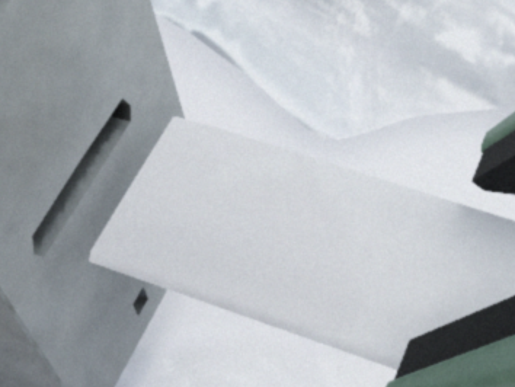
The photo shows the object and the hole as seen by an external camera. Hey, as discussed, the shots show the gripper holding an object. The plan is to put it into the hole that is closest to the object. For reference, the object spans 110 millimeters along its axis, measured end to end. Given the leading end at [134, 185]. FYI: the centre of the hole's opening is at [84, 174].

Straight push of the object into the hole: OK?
No. Tilt the object's rear end 3° toward the top of the picture and 4° toward the viewer, pivoting on its leading end. Then guide it straight in.
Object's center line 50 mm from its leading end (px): [388, 268]
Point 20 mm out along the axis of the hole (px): [177, 199]
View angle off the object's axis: 67°
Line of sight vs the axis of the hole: 60°
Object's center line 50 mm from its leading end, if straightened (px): [389, 253]
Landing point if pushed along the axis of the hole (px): [83, 171]
